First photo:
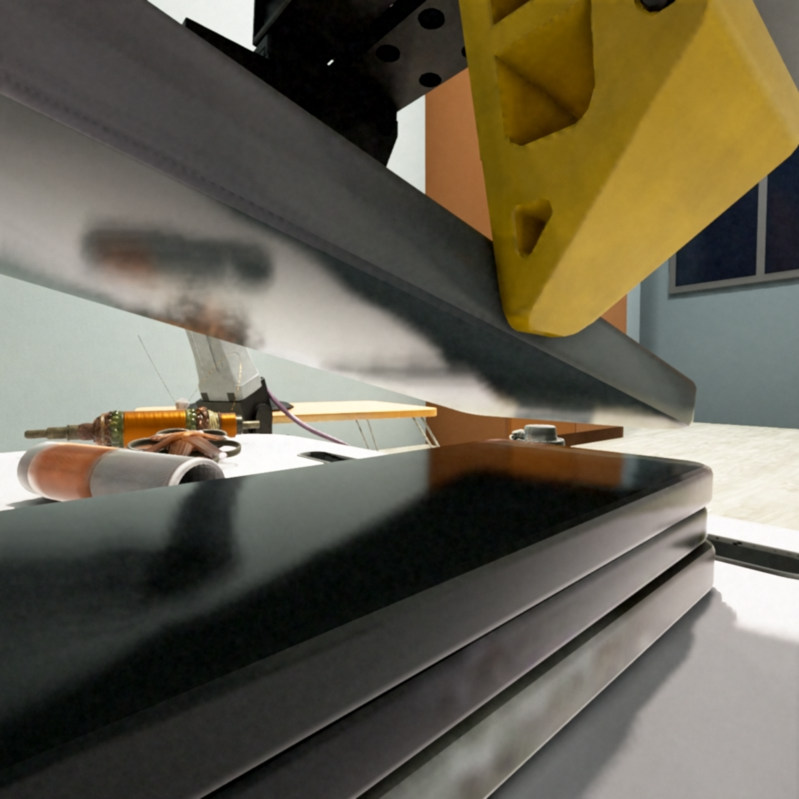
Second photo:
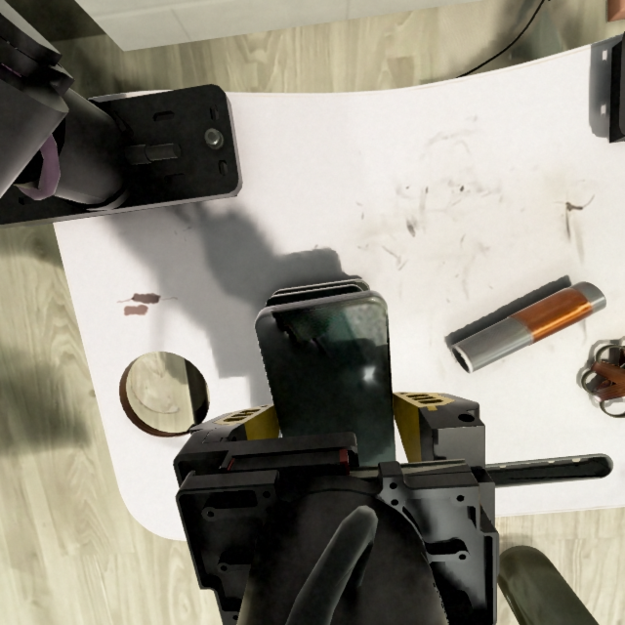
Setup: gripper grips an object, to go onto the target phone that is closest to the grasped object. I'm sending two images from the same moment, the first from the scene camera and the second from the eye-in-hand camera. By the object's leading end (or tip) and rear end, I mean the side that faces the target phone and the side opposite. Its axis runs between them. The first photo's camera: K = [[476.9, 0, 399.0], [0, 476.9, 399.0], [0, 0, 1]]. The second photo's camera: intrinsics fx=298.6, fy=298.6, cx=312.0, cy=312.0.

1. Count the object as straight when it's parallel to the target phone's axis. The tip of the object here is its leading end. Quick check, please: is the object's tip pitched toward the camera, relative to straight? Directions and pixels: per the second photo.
Yes
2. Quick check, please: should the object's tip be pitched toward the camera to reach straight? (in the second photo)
No
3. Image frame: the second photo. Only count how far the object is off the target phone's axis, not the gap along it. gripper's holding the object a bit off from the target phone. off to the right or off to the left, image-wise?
to the right
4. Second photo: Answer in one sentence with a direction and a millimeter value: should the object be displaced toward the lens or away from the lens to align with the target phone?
It should be displaced 5.2 mm away from the lens.
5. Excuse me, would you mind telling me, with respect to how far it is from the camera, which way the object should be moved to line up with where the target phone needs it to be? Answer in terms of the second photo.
Farther from the camera
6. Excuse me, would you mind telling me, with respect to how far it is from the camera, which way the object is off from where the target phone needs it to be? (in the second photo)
Too near the camera
